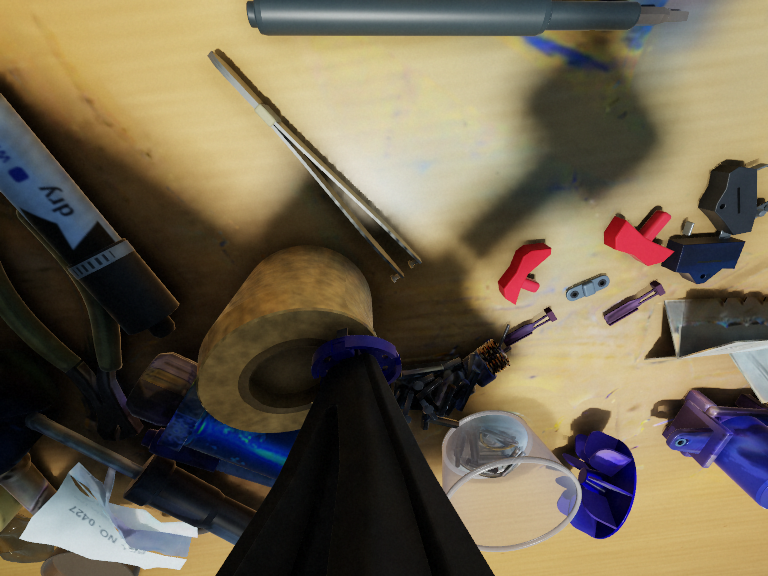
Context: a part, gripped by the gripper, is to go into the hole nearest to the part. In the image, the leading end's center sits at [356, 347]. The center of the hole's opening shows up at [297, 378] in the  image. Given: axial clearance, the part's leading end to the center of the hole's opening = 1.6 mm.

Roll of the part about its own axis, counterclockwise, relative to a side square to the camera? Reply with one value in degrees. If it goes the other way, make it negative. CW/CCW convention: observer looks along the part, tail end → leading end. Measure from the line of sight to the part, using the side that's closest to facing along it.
22
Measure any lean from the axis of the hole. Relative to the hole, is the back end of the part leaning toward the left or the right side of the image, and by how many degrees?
Toward the left side, 15 degrees
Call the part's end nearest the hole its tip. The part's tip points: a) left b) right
b
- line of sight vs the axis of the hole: 51°
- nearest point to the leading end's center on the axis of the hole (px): [298, 382]
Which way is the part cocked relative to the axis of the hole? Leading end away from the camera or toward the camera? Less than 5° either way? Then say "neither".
toward
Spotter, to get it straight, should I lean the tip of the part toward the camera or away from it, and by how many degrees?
Away from the camera, 7°
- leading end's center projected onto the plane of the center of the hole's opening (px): [354, 343]
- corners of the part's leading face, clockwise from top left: [336, 330], [347, 327], [373, 362], [364, 365]
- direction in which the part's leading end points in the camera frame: [-0.07, -0.72, 0.69]
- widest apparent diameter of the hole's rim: 96 px
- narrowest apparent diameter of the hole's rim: 59 px
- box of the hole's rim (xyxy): [248, 345, 342, 408]
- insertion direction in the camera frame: [-0.33, -0.59, 0.74]
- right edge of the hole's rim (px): [341, 364]
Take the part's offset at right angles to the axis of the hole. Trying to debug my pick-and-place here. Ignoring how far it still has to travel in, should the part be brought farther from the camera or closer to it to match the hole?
Farther
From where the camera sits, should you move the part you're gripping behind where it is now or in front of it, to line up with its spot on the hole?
Behind
